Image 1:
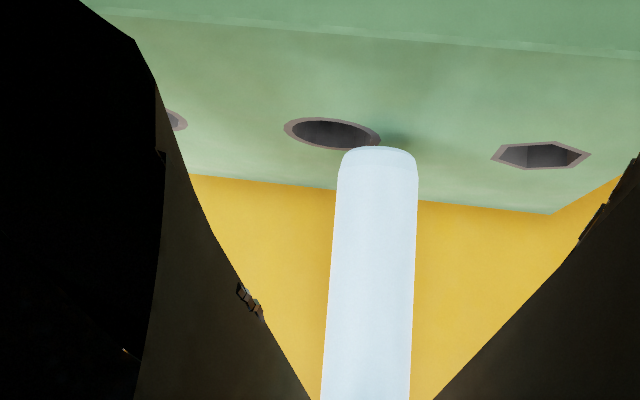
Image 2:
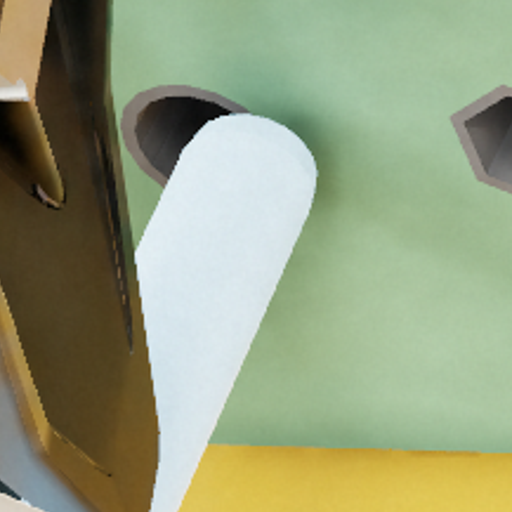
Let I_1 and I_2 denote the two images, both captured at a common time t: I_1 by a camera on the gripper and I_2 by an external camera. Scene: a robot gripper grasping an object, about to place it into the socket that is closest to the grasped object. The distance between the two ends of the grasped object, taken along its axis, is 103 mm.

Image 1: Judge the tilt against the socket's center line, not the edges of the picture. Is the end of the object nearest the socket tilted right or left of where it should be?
left

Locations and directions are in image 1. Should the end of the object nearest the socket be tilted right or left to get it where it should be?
right

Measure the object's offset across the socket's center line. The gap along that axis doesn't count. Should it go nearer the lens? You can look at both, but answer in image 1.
No

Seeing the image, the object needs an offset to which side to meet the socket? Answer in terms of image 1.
The left
